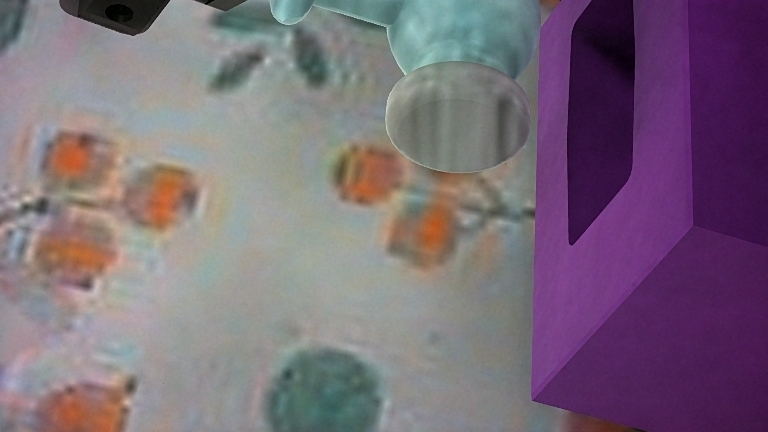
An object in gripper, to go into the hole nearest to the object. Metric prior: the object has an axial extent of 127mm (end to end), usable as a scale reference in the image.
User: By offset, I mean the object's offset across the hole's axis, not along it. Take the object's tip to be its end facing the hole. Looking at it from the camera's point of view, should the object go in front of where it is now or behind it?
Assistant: behind
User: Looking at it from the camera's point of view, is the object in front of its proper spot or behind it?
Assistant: front
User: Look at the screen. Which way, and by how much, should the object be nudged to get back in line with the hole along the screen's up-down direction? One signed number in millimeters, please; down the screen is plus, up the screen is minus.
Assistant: +8.4 mm
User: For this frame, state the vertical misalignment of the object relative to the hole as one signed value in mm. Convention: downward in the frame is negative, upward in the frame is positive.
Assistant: +8.4 mm
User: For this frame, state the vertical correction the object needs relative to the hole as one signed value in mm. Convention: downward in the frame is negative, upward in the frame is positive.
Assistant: -8.4 mm
